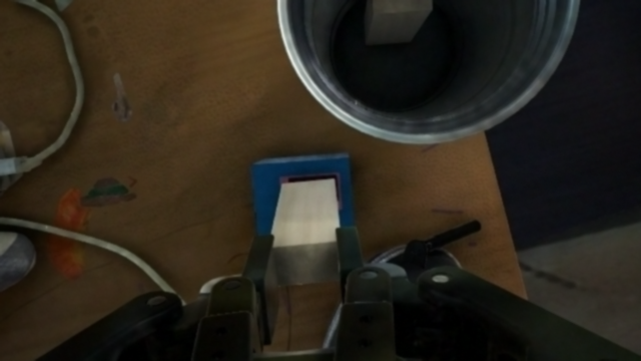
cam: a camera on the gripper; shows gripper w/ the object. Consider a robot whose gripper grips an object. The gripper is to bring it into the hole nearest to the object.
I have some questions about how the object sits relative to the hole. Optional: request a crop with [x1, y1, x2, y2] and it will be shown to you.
[260, 130, 390, 260]
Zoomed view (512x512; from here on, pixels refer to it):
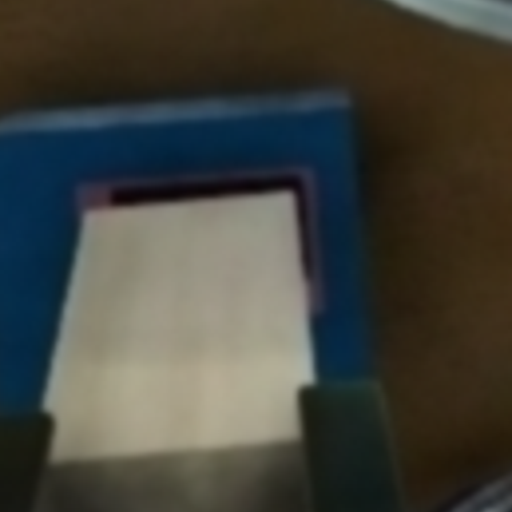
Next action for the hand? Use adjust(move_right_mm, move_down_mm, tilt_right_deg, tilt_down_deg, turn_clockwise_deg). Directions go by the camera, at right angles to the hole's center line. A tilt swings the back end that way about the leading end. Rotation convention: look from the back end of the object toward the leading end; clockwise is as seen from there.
adjust(0.0, -0.1, -2, -11, 1)
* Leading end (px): [196, 259]
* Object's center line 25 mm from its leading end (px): [192, 331]
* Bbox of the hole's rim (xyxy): [87, 174, 312, 323]
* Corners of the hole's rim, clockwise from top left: [87, 190], [302, 174], [312, 308], [98, 323]
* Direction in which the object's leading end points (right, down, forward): [0.00, -0.28, 0.96]
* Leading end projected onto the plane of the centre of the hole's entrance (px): [200, 250]
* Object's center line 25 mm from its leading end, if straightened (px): [182, 288]
